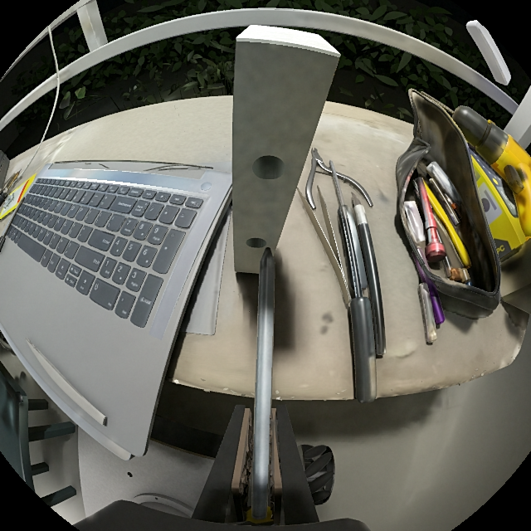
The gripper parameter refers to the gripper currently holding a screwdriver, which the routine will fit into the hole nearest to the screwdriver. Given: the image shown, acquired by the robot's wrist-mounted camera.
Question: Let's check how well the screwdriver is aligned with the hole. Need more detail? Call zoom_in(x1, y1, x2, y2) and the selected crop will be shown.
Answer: zoom_in(210, 200, 310, 300)
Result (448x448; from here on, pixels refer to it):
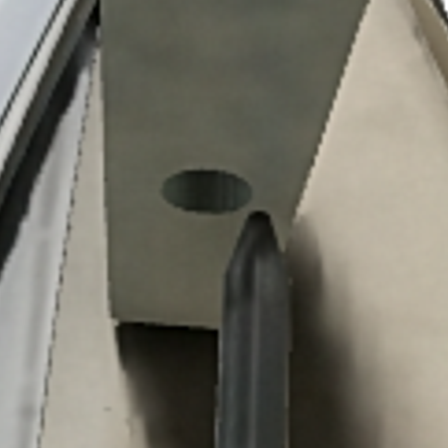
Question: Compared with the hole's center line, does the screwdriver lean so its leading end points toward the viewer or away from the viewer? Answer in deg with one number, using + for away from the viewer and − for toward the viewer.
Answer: 0
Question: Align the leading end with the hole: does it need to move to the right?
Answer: No
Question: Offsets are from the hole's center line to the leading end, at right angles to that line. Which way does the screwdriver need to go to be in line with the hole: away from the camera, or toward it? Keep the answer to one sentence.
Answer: It needs to go toward the camera.
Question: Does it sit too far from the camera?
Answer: Yes.
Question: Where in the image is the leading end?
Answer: (258, 210)
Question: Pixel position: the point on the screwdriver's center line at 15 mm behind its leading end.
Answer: (254, 328)
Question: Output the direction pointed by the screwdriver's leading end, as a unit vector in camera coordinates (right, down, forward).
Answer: [0.03, -0.92, 0.39]
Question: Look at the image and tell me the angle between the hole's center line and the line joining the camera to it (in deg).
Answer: 61
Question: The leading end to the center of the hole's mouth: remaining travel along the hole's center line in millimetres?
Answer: 0.8 mm
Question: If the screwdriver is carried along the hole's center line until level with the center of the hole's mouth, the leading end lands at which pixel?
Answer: (258, 204)
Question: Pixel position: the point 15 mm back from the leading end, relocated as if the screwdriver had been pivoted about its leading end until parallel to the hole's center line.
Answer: (253, 328)
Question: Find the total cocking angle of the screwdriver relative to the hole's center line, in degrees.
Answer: 1
